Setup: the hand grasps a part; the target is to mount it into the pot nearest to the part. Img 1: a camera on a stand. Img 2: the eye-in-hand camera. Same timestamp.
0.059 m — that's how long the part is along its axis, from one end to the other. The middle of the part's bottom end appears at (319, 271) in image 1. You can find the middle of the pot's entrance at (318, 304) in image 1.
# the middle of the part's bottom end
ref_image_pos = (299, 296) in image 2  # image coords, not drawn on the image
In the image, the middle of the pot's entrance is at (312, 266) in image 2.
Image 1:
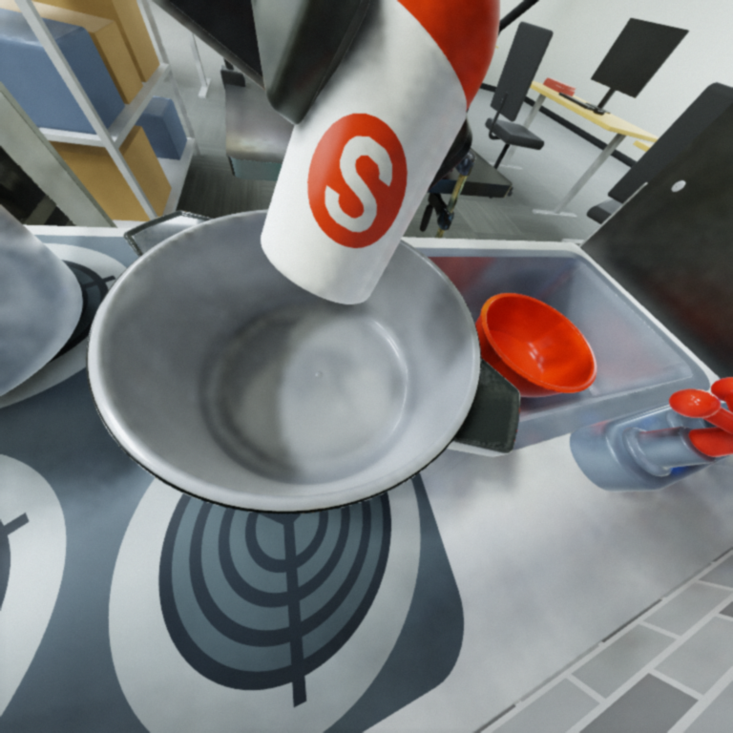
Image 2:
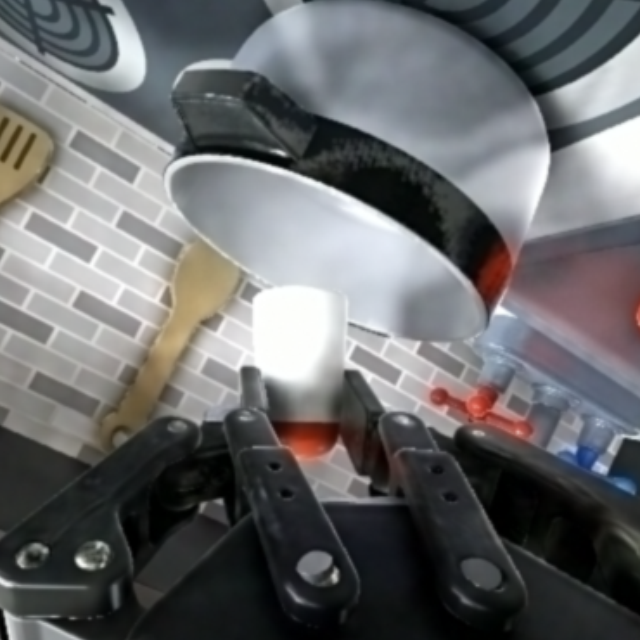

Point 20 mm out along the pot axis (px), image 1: (317, 252)
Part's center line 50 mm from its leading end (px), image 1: (425, 24)
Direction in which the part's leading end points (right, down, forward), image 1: [-0.51, 0.64, 0.58]
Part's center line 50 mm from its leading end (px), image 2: (298, 434)
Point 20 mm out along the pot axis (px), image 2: (287, 314)
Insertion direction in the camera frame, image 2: [0.46, -0.89, 0.04]
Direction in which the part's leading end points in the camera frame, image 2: [0.03, -0.99, 0.11]
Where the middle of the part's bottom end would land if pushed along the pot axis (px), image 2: (315, 266)
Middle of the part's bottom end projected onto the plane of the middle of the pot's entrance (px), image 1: (319, 301)
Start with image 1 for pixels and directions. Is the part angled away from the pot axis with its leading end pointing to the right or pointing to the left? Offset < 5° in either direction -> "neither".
Left
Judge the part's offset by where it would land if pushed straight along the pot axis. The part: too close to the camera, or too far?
Too far
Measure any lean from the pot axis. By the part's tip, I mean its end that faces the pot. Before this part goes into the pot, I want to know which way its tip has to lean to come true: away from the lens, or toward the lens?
Away from the lens
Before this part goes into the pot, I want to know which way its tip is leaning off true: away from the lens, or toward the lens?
Toward the lens
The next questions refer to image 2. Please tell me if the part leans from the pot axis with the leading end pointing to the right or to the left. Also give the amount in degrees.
Left, 26°
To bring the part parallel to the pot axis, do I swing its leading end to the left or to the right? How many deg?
Right, 26°
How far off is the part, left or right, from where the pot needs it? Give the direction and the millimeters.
1.0 mm right
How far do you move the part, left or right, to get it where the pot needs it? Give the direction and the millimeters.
1.0 mm left
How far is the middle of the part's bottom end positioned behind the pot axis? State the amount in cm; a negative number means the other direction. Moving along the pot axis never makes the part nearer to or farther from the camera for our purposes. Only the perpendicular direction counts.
-0.13
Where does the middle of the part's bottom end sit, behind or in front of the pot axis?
In front
